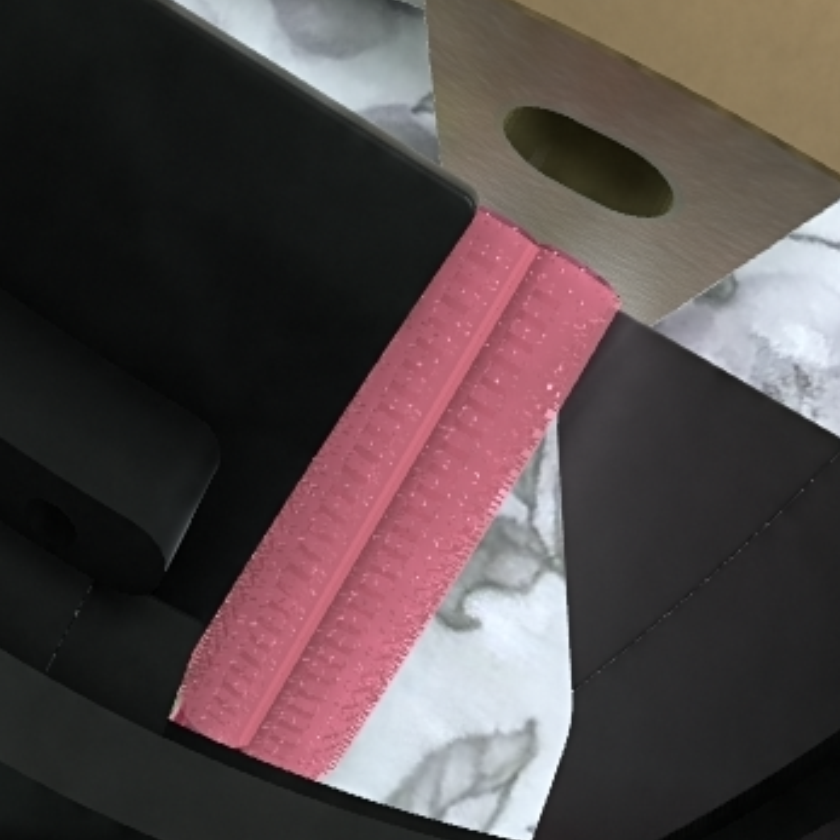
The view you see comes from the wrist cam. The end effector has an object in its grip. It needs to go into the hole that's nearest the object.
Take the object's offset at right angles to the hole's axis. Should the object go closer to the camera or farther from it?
Farther
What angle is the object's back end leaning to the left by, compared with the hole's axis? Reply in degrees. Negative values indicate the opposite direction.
2.3
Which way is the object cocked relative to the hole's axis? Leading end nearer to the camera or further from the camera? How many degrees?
nearer, 8.4 degrees
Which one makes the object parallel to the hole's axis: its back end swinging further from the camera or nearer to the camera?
nearer
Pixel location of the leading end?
(537, 247)
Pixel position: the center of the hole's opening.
(586, 165)
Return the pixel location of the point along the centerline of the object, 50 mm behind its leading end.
(356, 554)
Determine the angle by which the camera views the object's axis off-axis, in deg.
83.6 degrees
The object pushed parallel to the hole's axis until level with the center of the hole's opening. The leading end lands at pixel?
(593, 144)
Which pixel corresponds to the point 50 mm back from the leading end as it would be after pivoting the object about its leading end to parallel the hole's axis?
(361, 574)
